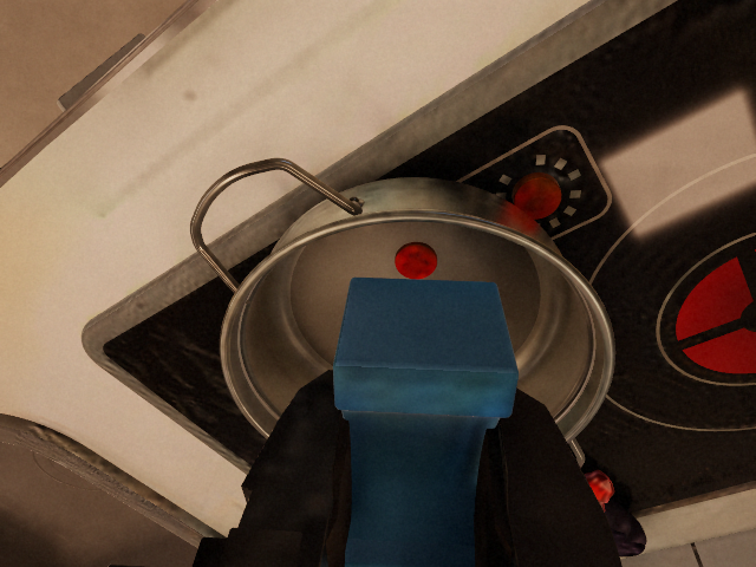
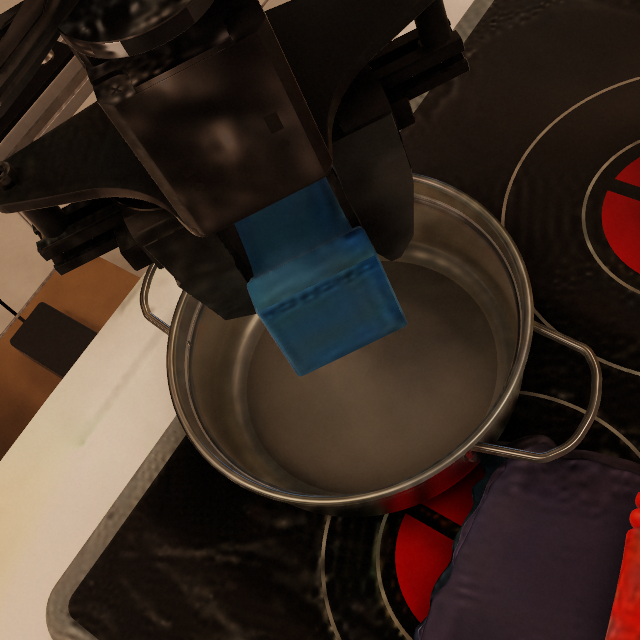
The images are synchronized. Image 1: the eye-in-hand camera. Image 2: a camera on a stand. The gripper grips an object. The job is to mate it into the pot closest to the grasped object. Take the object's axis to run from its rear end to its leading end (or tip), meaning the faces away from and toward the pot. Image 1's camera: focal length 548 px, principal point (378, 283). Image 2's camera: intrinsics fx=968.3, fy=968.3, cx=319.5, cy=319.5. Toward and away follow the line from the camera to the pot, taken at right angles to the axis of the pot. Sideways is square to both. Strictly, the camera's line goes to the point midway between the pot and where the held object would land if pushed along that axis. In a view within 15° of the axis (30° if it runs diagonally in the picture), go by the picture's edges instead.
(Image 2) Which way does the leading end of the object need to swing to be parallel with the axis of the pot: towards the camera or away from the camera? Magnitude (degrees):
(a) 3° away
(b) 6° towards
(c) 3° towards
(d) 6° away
d
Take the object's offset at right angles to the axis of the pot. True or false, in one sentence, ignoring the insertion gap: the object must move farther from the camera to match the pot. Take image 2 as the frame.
False, it must not move farther from the camera.
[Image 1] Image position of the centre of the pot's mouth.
(412, 381)
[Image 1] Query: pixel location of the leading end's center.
(416, 394)
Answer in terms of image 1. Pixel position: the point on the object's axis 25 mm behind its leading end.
(416, 485)
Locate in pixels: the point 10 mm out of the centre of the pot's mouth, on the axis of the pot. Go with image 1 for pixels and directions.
(412, 412)
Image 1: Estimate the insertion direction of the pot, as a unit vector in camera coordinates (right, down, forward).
[0.06, -0.61, 0.79]
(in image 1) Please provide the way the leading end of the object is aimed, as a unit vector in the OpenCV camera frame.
[0.06, -0.51, 0.86]
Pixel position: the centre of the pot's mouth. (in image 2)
(340, 321)
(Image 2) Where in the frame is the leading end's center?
(315, 266)
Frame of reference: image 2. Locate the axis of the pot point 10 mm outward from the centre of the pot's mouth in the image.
(330, 303)
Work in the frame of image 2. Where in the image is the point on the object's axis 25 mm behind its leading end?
(281, 203)
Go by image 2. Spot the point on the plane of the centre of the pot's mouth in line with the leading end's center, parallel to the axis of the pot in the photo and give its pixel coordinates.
(329, 291)
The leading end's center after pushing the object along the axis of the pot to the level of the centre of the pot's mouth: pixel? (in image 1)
(417, 353)
